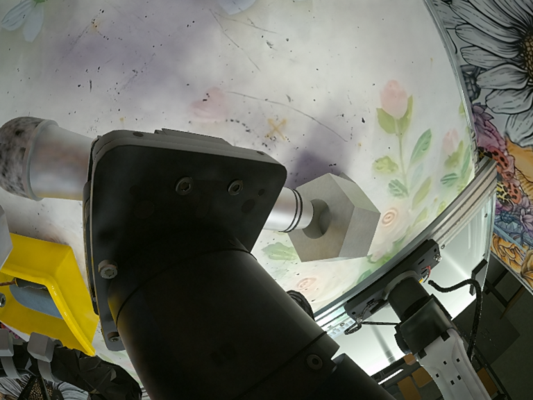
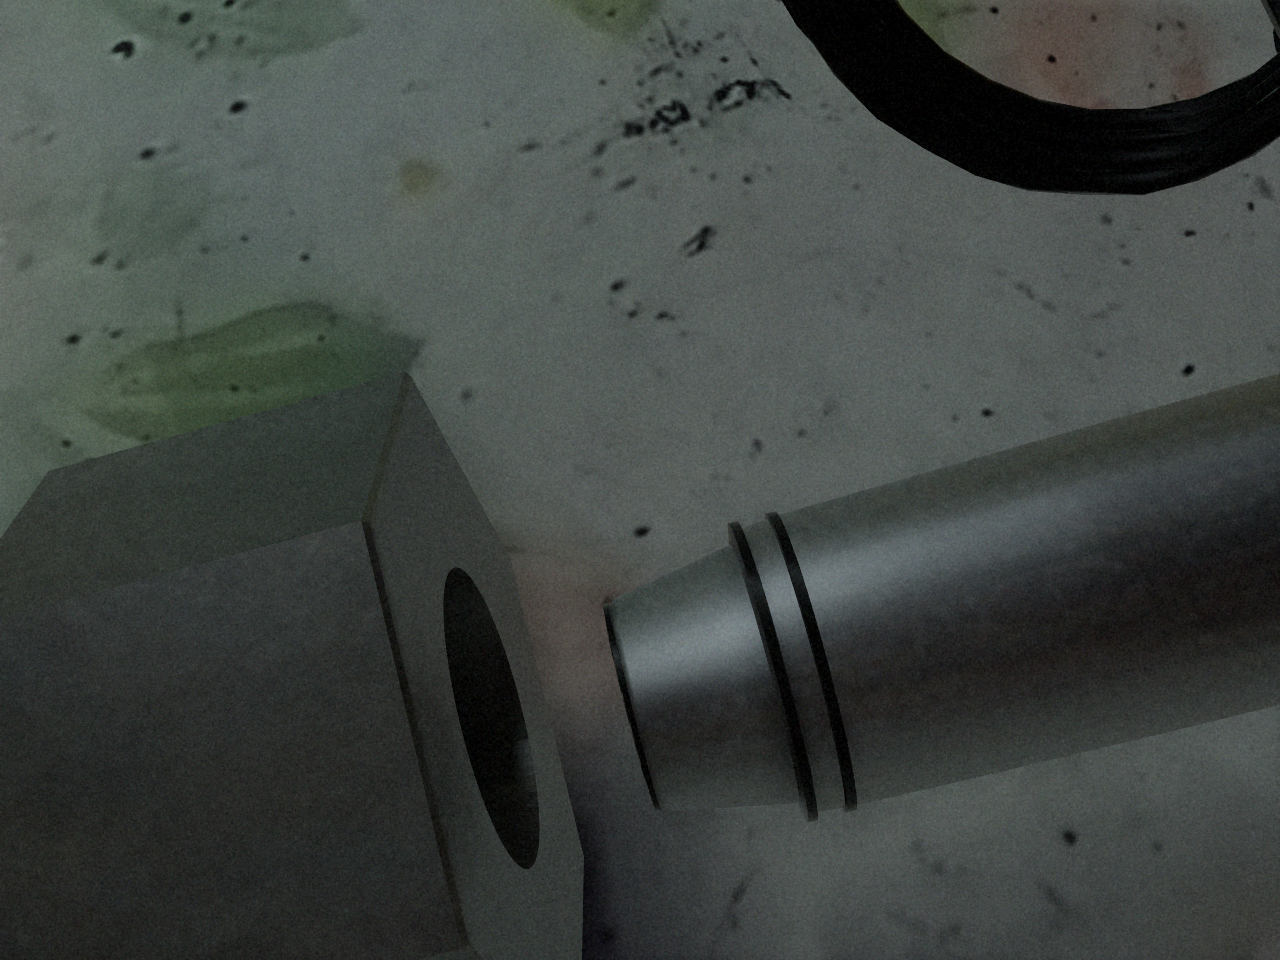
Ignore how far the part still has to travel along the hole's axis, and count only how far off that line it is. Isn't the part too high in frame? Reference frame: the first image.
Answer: Yes

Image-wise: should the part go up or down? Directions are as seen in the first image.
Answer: Down

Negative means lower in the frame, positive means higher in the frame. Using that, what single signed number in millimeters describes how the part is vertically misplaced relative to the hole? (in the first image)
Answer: +2.6 mm

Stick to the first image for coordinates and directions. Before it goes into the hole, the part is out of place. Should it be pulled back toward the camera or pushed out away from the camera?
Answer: Pushed out

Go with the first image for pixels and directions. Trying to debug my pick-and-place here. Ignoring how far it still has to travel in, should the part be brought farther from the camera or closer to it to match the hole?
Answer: Farther

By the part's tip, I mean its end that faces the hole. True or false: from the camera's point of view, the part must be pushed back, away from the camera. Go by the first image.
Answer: True

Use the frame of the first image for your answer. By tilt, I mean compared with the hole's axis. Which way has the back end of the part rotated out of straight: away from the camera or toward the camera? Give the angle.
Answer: Away from the camera, 6°

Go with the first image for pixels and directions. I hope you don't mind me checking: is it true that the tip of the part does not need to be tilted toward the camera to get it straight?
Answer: Yes
